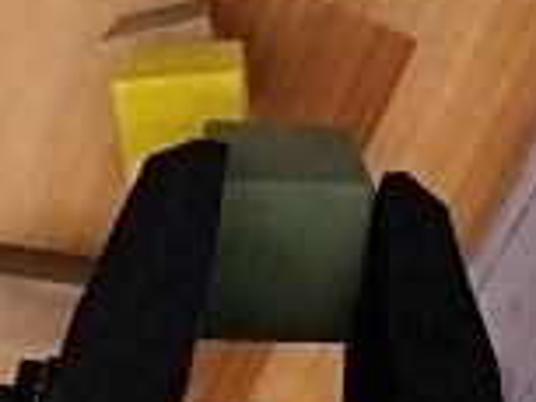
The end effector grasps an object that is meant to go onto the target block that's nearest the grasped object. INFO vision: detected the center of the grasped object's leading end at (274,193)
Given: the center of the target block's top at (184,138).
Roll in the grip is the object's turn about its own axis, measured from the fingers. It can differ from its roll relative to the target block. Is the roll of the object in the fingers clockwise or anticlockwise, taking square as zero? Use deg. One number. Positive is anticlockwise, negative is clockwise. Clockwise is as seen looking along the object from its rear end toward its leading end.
+7

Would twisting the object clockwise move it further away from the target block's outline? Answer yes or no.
Yes

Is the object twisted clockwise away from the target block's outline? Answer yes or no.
Yes

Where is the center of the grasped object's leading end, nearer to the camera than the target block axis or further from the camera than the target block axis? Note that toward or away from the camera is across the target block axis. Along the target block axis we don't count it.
nearer

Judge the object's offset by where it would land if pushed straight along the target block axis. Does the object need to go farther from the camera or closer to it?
Farther from the camera, by 2.0 mm.

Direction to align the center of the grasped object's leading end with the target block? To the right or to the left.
left

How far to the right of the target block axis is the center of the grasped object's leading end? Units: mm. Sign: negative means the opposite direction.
+18.4
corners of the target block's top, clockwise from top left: (110,81), (242,70), (254,191), (131,202)
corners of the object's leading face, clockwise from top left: (202,116), (354,123), (339,264), (199,258)
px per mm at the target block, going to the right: 4.6
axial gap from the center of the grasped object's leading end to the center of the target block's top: 30.7 mm
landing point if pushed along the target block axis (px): (269,135)
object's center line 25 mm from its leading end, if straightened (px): (279,261)
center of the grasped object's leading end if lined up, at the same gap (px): (172,197)
